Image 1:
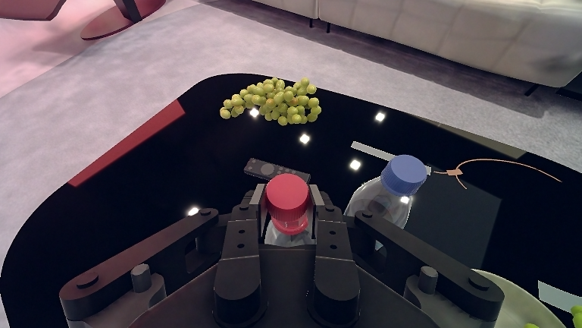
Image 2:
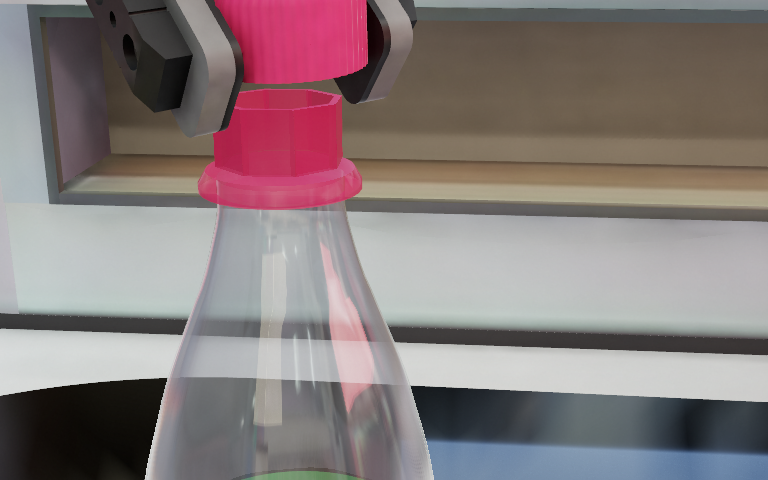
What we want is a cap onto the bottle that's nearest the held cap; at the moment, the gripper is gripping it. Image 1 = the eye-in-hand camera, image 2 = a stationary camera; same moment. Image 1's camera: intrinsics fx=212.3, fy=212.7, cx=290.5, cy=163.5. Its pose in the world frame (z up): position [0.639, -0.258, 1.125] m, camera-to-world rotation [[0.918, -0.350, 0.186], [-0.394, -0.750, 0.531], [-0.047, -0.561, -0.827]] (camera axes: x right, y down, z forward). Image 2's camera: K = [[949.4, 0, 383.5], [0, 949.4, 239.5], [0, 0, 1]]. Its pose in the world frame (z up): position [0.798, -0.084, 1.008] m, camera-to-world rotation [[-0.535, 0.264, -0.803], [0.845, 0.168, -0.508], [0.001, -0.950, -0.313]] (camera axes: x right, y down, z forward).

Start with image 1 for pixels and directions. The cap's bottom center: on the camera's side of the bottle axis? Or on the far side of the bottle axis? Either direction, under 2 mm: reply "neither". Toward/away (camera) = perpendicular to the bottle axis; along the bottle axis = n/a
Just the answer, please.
neither
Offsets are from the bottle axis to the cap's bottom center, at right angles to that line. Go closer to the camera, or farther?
Closer.
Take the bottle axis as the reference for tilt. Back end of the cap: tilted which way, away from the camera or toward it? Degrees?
Away from the camera, 3°
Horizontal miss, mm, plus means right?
-1.7 mm
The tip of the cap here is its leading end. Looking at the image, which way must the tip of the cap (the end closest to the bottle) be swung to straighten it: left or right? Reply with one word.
right
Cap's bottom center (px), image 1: (286, 201)
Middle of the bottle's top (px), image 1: (289, 206)
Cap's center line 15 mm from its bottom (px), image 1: (287, 191)
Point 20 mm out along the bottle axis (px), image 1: (288, 194)
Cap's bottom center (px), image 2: (287, 63)
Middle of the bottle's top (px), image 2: (277, 98)
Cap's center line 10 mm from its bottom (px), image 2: (283, 10)
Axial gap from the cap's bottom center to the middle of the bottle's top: 6.6 mm
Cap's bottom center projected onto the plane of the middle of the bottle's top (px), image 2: (288, 98)
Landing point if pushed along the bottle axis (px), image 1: (287, 205)
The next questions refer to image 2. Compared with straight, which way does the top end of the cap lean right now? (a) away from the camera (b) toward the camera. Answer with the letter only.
b
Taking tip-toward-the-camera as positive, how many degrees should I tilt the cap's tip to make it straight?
5 degrees
